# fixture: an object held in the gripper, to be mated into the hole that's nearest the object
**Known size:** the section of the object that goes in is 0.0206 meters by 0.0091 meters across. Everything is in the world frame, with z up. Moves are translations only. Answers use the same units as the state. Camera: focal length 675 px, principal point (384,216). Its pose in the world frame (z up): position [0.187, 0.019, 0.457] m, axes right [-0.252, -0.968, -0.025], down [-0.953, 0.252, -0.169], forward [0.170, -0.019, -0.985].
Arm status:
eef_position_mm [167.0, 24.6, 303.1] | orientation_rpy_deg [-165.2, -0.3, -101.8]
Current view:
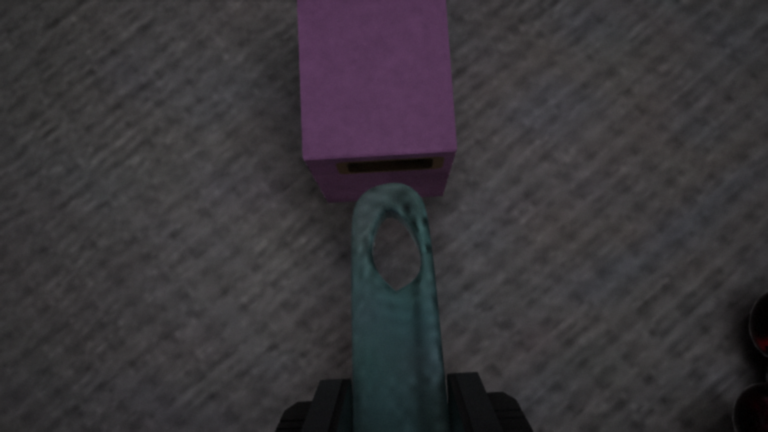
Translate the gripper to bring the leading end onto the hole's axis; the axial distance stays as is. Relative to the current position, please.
[-0.1, -0.5, -0.1]
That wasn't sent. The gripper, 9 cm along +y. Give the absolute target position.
[167.0, 114.6, 303.1]
